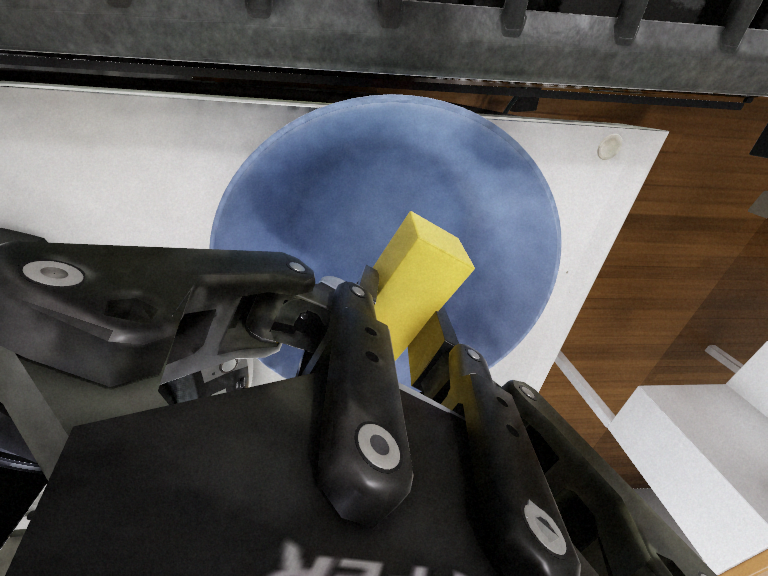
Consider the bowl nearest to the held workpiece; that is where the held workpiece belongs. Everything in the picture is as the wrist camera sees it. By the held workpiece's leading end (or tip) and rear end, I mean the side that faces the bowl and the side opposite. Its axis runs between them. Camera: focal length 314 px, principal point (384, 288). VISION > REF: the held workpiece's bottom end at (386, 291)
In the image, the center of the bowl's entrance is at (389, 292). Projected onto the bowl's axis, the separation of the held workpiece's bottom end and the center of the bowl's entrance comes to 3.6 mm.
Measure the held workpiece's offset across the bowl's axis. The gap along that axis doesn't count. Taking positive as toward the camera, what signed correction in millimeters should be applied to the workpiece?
-3 mm

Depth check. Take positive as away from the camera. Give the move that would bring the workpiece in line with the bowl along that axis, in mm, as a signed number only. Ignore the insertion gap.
+3

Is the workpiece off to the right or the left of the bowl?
It's off to the left.

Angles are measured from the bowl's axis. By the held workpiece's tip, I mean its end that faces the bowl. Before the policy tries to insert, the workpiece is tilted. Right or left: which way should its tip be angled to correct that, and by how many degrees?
Left, 2 degrees

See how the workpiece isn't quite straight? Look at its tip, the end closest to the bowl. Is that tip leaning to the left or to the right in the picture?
Right
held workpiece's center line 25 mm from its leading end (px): (390, 325)
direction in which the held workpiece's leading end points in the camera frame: [-0.05, -0.57, 0.82]
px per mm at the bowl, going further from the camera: 1.6
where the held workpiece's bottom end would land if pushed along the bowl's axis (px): (386, 287)
